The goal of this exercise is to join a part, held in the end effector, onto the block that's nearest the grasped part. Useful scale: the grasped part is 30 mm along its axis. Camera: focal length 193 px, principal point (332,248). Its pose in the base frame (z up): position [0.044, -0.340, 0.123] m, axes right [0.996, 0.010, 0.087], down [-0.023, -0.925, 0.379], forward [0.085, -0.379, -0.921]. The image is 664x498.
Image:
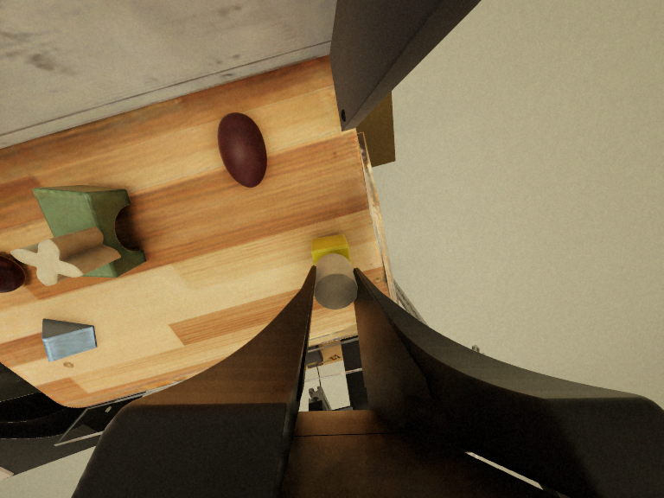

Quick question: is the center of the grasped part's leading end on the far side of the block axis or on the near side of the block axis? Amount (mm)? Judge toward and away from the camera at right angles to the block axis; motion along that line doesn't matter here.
Far side, 3 mm

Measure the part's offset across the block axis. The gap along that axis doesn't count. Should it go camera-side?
Yes.

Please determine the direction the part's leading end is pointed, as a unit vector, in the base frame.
[0.02, 0.01, -1.00]

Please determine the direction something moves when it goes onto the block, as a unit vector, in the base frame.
[0.00, 0.00, -1.00]

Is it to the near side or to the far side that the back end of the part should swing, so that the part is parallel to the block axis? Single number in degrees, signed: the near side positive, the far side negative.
0.4

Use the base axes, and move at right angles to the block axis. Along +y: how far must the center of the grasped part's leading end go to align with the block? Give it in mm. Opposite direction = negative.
3
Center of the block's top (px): (332,264)
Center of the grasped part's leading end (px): (332,269)
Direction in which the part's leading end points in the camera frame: [-0.06, -0.39, 0.92]
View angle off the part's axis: 29.4°
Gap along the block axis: 2 mm
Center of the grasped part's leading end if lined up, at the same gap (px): (332,266)
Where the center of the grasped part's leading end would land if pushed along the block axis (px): (332,268)
